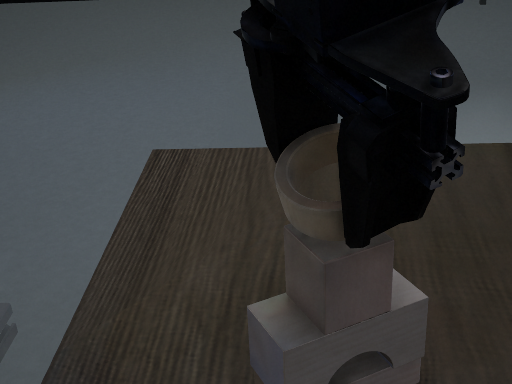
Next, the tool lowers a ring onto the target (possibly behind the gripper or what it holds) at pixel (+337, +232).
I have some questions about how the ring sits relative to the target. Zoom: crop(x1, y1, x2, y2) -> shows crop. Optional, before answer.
crop(220, 100, 460, 340)
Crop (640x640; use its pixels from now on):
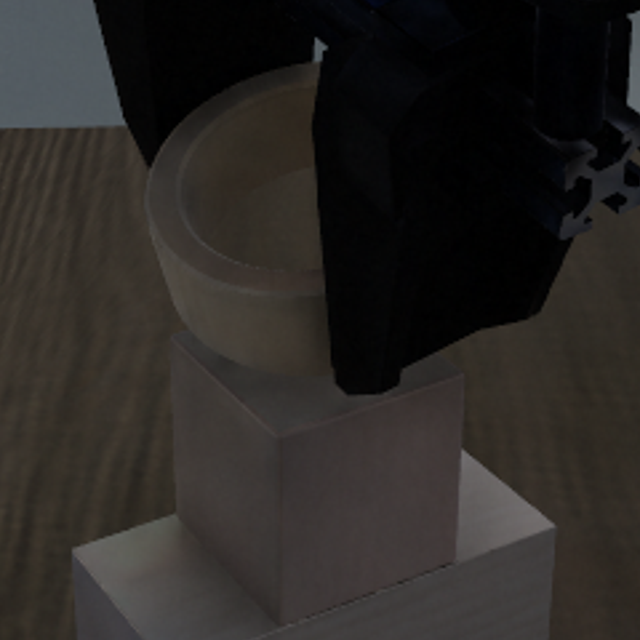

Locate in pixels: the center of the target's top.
(314, 352)

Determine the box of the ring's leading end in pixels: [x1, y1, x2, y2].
[168, 139, 493, 376]

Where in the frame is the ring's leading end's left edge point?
(168, 268)

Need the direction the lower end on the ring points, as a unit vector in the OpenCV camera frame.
[0.24, 0.68, 0.69]

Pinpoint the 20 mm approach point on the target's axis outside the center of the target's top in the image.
(314, 217)

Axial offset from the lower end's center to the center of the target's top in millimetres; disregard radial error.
16 mm

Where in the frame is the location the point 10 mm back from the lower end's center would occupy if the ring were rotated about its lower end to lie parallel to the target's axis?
(327, 181)

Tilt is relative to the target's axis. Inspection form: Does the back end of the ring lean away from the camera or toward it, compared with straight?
The back end leans 18° toward the camera.

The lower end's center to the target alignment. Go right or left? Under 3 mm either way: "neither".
neither

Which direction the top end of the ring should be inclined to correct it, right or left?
It should be inclined to the right.

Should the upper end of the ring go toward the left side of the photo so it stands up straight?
No

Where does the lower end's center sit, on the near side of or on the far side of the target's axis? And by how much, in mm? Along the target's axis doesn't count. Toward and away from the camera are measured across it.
Near side, 1 mm

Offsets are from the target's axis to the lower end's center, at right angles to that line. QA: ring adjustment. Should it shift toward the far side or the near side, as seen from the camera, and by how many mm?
Far side, 1 mm

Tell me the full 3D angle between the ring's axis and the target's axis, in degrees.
20°
